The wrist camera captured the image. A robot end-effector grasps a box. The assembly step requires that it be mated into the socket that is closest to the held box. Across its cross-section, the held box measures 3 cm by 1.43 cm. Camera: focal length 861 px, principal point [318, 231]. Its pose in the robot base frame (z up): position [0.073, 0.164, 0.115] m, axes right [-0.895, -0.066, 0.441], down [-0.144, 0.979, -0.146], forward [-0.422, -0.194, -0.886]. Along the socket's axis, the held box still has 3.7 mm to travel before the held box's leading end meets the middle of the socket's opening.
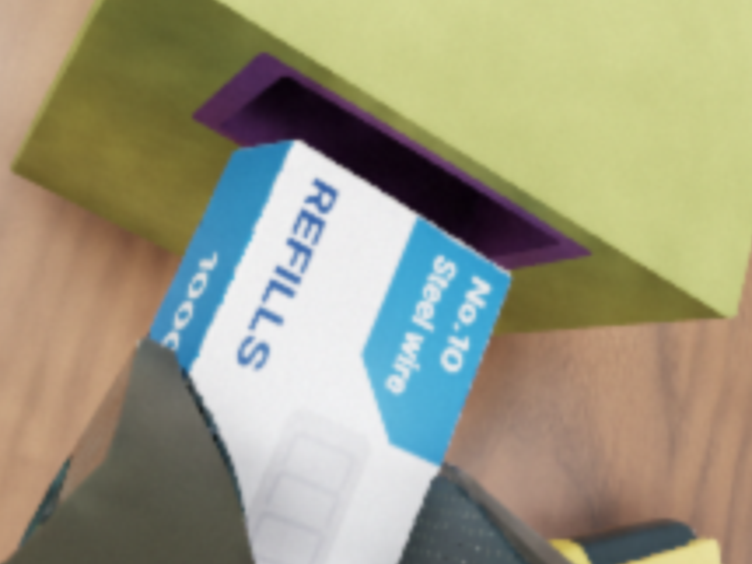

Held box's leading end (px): [376, 212]
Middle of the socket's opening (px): [386, 183]
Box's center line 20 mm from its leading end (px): [301, 387]
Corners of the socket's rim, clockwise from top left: [218, 126], [286, 72], [565, 243], [460, 264]
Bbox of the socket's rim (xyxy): [218, 72, 565, 264]
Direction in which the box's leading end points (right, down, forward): [0.39, -0.89, 0.22]
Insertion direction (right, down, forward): [0.35, -0.88, 0.32]
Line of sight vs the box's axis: 75 degrees
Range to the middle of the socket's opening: 9.4 cm
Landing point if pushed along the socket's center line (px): [387, 182]
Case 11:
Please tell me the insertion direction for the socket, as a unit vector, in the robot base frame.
[-0.33, -0.95, 0.00]
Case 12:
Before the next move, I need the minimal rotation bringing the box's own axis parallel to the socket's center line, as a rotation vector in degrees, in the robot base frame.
[6, -2, -1]
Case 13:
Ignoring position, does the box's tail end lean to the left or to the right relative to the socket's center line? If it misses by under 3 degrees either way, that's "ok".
ok
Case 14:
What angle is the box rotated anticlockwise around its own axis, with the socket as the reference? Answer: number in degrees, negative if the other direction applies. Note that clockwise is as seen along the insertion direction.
-8
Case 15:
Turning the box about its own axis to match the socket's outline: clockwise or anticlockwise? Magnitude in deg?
8 degrees anticlockwise
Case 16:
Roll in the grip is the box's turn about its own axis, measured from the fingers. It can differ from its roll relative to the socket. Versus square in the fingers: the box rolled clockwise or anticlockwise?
Clockwise
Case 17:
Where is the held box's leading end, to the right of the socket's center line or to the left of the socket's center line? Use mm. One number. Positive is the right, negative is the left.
0.1
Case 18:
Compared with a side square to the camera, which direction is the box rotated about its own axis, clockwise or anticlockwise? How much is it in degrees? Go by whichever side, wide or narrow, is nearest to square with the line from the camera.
31 degrees clockwise
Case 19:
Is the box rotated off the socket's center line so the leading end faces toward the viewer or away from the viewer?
Toward
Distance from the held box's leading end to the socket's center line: 0.3 mm
